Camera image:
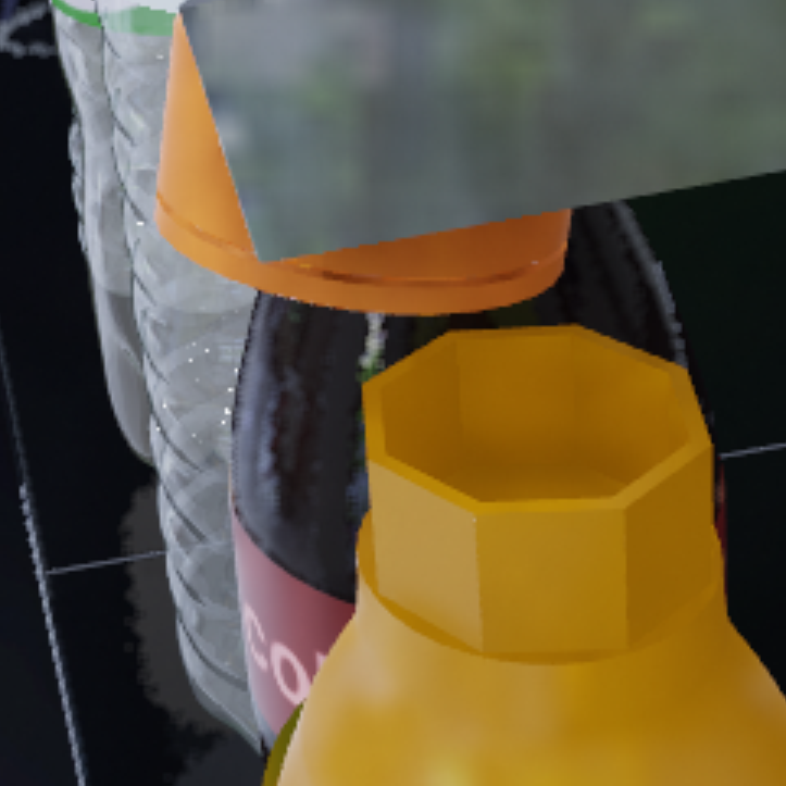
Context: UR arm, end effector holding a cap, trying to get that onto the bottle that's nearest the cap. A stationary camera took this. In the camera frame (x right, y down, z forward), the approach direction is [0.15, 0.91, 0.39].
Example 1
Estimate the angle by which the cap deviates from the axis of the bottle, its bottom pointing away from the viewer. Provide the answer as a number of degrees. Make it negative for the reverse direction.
-8
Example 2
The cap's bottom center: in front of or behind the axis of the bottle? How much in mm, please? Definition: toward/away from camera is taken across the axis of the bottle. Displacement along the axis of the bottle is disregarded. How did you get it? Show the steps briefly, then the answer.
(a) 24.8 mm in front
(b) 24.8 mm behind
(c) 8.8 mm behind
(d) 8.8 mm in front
Bottom at [355, 237], bottle at [529, 413]
Gap along the axis ≈ 11.3 mm
Pushed straight on, it lands at [365, 357]
Its miss has a component of 60.7 px away from the viewer
Scale that way ≈ 6.9 px/mm
Offset = 60.7 / 6.9 = 8.8 mm
Final answer: c
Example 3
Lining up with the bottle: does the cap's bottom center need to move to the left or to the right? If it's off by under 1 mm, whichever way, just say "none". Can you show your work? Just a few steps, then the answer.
Bottom at [355, 237], bottle at [529, 413]
Gap along the axis ≈ 11.3 mm
Pushed straight on, it lands at [365, 357]
Its miss has a component of 159.9 px to the left
Scale that way ≈ 12.82 px/mm
Offset = 159.9 / 12.82 = 12.5 mm
Final answer: right
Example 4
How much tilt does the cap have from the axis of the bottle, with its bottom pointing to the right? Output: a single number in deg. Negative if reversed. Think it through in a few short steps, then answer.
Bottom at [355, 237]
10 mm back along its center line: [369, 119]
If it were straight, that would be at [345, 125]
The difference has a component of 23.1 px to the right
At about 12.92 px/mm, that's 23.1 / 12.92 = 1.8 mm
Its tail end leans asin(1.8 / 10) = 10° that way, so its bottom points to the left
Final answer: -10
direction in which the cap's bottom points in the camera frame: [-0.06, 0.95, 0.29]
